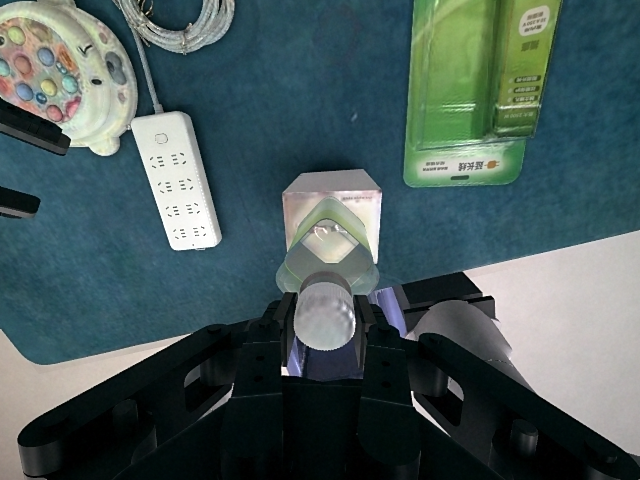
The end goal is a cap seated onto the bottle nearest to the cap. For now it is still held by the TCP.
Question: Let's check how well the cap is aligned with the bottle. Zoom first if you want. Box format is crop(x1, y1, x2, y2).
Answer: crop(270, 250, 390, 370)
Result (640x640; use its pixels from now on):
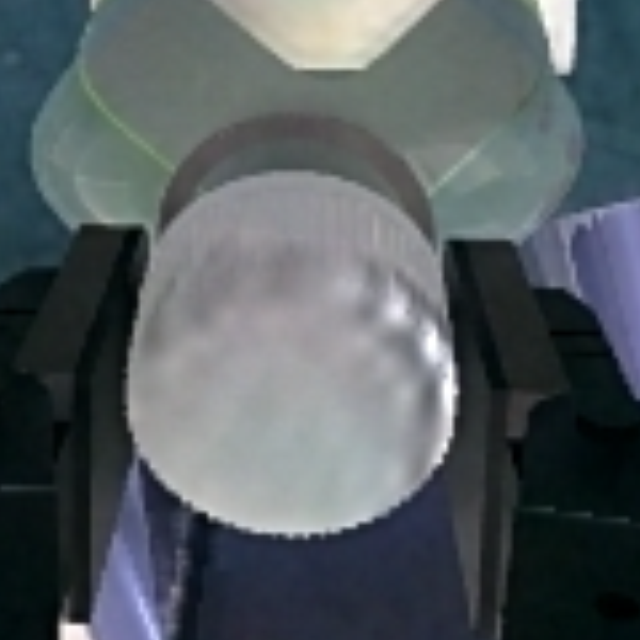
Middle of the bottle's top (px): [295, 242]
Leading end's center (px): [294, 302]
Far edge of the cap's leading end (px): [283, 424]
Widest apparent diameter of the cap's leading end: 302 px
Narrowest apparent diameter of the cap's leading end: 254 px
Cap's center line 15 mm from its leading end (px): [290, 394]
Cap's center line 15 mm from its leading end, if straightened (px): [286, 390]
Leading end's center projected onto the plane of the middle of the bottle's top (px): [299, 239]
